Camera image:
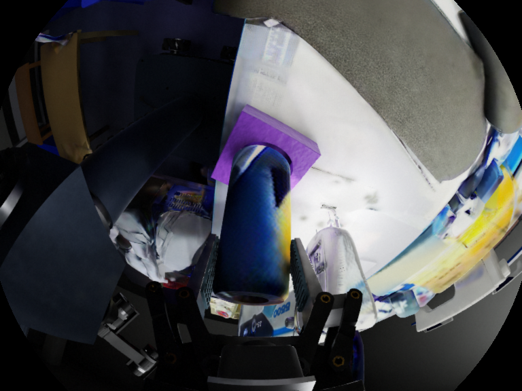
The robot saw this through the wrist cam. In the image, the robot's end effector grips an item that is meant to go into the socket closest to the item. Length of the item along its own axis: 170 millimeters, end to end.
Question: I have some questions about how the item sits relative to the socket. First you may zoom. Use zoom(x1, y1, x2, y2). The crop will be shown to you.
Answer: zoom(110, 70, 400, 360)
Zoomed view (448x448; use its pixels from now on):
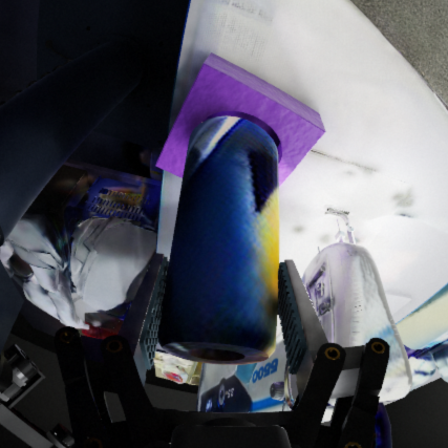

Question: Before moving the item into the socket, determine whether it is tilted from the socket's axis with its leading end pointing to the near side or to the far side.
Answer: Near side

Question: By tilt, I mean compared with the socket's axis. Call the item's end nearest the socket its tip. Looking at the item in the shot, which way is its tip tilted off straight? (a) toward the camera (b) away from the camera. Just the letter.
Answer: a

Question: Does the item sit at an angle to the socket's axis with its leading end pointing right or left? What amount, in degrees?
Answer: 5° left

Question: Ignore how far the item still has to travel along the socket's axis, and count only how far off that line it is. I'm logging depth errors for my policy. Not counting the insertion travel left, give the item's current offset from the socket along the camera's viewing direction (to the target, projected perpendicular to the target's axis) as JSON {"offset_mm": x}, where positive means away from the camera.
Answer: {"offset_mm": -3}

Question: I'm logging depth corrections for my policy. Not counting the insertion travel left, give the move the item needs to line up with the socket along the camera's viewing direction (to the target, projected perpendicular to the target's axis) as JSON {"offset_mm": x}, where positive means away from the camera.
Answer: {"offset_mm": 3}

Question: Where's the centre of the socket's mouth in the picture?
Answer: x=239, y=145

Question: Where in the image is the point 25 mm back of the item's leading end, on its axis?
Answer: x=233, y=166

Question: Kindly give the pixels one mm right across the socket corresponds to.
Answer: 1.1

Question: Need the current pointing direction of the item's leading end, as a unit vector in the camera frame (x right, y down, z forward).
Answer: [0.02, -0.70, 0.71]

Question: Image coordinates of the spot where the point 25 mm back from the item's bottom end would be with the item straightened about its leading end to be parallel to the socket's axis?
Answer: x=231, y=164

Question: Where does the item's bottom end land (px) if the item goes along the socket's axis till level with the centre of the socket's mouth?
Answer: x=235, y=142
